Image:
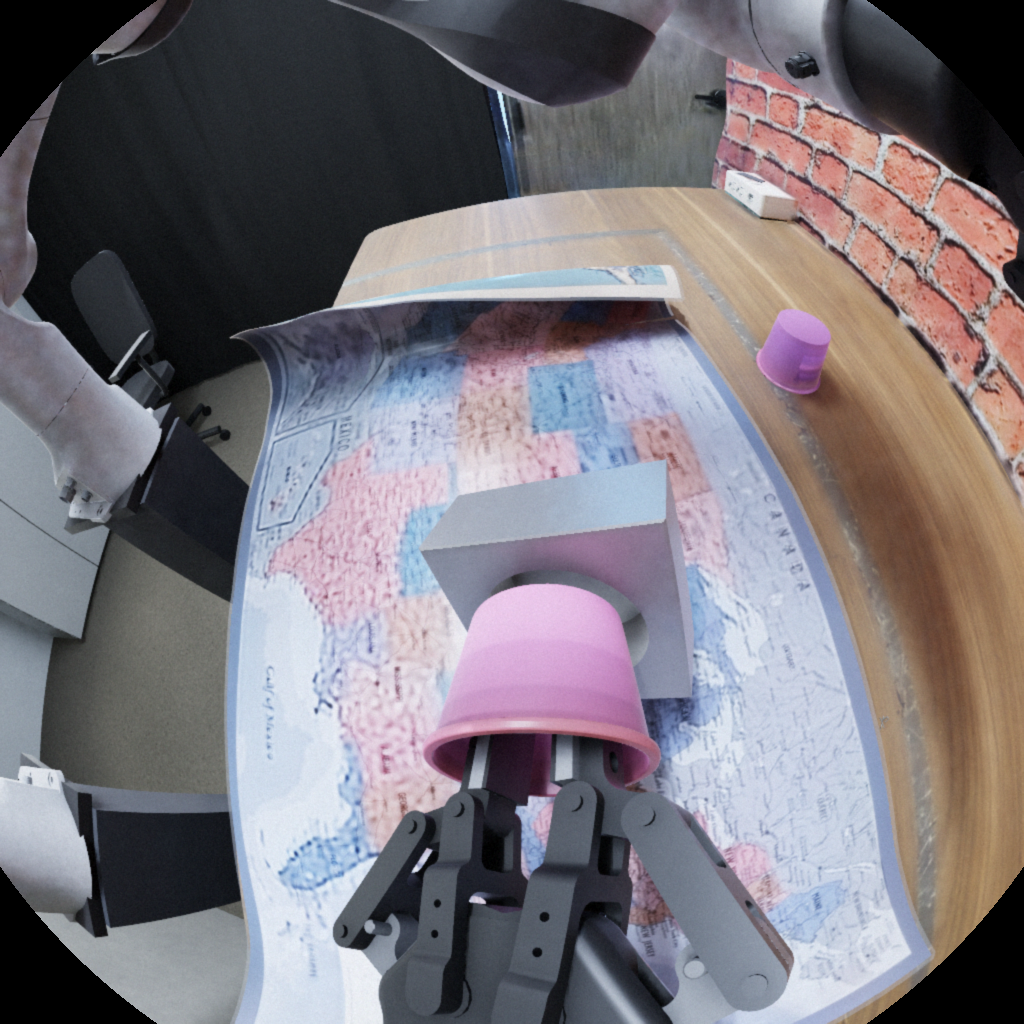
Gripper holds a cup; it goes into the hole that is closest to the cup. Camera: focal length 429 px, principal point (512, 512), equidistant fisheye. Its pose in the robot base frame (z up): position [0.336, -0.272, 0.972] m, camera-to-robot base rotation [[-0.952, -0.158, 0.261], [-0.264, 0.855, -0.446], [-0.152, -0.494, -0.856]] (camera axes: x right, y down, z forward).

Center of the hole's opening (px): (564, 633)
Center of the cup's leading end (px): (546, 632)
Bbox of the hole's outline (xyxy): [485, 569, 648, 681]
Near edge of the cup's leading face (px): (561, 583)
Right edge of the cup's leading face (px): (619, 639)
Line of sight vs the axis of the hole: 51.4 degrees
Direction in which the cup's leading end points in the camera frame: [0.08, -0.63, 0.78]
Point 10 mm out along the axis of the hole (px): (558, 652)
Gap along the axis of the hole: 7.2 mm
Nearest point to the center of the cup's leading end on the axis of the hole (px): (559, 647)
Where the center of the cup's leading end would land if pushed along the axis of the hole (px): (551, 618)
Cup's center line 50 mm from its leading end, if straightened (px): (503, 752)

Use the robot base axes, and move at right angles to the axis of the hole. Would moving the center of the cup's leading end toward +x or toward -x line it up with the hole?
-x

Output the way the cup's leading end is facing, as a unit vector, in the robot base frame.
[0.23, -0.90, -0.37]

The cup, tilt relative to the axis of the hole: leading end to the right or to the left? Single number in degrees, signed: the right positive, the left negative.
-13.5

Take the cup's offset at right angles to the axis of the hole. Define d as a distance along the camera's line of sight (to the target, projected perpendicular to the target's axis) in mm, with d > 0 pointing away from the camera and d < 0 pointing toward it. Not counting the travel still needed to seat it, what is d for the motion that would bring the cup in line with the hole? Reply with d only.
6.2

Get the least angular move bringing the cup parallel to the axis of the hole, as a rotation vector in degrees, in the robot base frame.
[4, 6, -12]

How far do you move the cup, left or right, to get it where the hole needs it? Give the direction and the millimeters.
6.4 mm right

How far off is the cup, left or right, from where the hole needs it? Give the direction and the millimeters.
6.4 mm left

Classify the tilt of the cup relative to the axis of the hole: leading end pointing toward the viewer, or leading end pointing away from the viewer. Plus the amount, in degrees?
Toward, 2.0 degrees

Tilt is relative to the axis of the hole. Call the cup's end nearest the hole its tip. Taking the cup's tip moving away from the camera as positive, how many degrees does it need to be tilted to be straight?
2.0°

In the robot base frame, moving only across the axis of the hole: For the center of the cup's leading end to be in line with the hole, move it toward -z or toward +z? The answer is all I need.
-z
